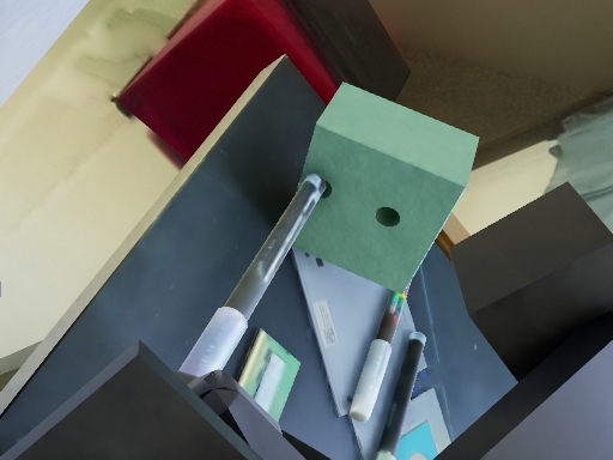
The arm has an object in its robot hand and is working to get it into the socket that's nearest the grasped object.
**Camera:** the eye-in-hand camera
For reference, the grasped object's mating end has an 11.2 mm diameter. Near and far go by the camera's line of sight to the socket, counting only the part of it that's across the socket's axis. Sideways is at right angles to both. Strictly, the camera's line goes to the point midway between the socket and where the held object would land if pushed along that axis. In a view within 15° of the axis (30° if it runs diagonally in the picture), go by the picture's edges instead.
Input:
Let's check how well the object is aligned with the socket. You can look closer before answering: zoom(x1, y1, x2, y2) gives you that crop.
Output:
zoom(280, 130, 400, 250)
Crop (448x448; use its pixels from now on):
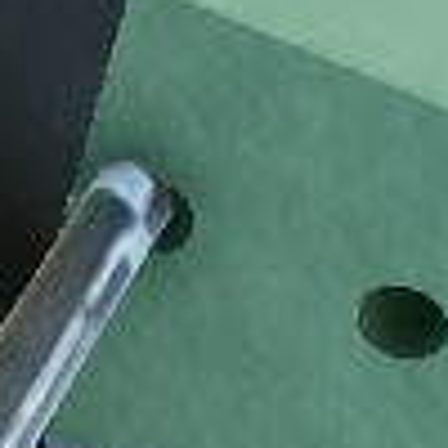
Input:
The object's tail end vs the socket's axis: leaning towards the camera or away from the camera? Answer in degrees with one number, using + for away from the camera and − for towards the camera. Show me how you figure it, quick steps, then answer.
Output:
If it were straight, the object would be seen about 42° from end-on
It's seen about 39° from end-on
Its tail end leans 42 - 39 = 3° towards the camera, so its leading end points away from the camera
Answer: -3
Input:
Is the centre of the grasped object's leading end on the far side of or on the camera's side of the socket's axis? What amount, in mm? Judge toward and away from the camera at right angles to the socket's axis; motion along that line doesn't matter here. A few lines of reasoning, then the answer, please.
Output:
Leading end at (134,194), socket at (149,215)
Gap along the axis ≈ 3.1 mm
Pushed straight in, it lands at (142,180)
Its miss has a component of 26.1 px towards the camera
Scale that way ≈ 5.56 px/mm
Offset = 26.1 / 5.56 = 4.7 mm
Answer: Camera's side, 4.7 mm
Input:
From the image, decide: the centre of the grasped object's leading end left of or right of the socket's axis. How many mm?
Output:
Left, 3.1 mm
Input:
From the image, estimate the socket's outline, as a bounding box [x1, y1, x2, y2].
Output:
[105, 176, 194, 252]
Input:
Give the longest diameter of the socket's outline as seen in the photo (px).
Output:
96 px
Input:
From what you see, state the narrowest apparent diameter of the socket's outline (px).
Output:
70 px
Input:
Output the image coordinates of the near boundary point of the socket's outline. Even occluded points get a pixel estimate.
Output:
(167,183)
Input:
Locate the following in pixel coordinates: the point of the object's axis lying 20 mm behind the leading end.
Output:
(82,279)
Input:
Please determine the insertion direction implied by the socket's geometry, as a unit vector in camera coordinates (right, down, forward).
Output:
[0.34, -0.64, 0.69]
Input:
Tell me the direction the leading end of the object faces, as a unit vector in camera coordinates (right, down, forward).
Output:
[0.34, -0.60, 0.73]
